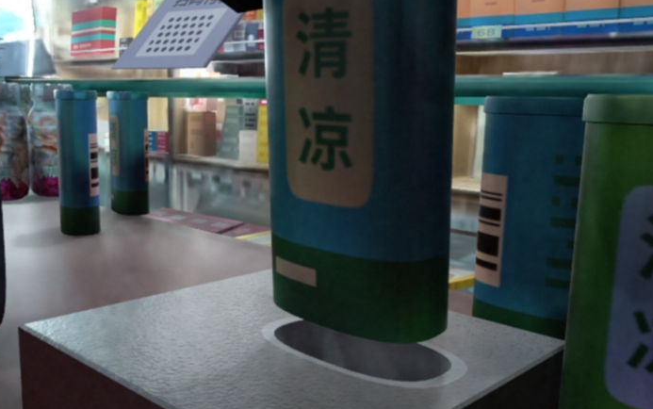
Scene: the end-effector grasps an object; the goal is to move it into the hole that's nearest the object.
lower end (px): [355, 310]
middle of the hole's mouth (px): [357, 346]
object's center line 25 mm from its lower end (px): [354, 188]
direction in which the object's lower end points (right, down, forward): [0.02, 0.97, 0.24]
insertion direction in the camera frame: [-0.02, 0.98, 0.18]
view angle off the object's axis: 69°
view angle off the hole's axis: 70°
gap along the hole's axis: 8 mm
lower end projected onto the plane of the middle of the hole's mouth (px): [353, 349]

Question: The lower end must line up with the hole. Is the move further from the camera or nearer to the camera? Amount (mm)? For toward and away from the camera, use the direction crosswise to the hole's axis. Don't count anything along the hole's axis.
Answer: 2 mm further

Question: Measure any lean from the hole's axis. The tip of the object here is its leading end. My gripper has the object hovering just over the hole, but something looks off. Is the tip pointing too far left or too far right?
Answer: Too far right.

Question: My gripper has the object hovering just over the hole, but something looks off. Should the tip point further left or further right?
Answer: Further left.

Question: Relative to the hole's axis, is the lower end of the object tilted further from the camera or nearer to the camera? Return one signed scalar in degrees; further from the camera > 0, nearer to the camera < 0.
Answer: 4

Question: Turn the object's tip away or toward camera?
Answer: toward
